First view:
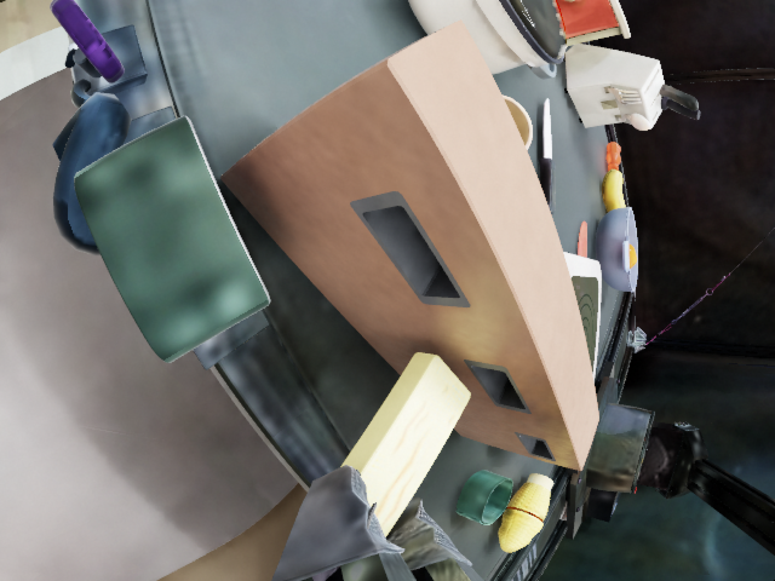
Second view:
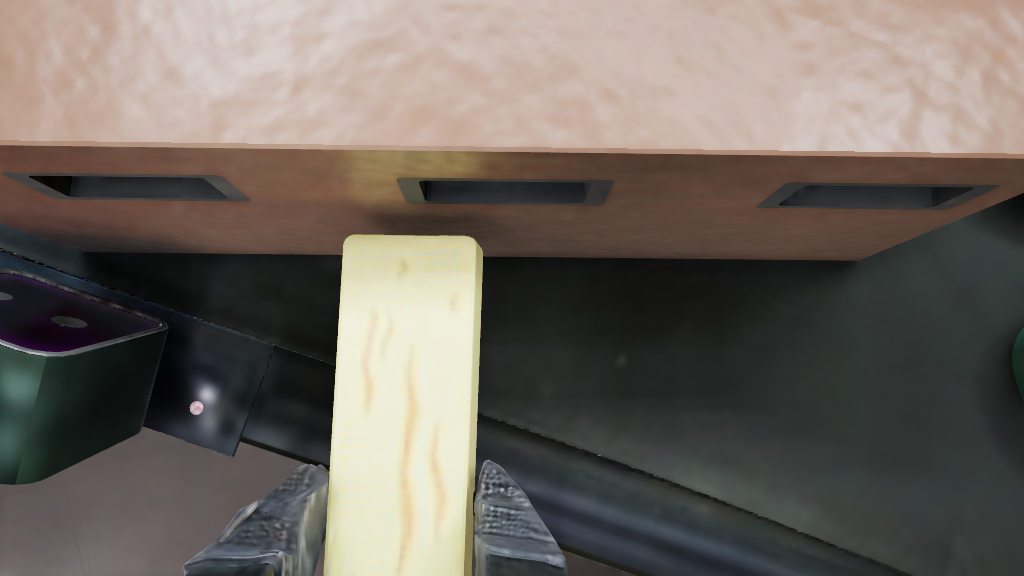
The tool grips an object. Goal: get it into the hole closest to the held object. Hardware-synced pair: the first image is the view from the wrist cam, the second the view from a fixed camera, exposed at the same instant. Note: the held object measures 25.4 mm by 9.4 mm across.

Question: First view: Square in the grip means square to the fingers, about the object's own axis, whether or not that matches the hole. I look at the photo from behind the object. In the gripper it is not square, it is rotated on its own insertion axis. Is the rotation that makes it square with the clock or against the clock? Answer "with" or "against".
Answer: with

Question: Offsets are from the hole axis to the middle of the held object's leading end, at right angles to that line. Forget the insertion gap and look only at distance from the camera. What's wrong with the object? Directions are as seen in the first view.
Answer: Too close to the camera.

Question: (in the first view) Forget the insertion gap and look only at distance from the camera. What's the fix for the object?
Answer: Move it away from the camera.

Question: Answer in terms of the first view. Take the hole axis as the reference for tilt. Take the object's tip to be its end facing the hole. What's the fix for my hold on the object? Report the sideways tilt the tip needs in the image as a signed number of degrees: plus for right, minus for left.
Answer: -2°

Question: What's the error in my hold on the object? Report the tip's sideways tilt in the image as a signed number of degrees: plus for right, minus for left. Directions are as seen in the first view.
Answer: 2°

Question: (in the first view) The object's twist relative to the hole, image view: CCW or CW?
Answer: CCW

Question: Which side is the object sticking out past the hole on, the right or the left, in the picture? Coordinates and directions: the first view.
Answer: left
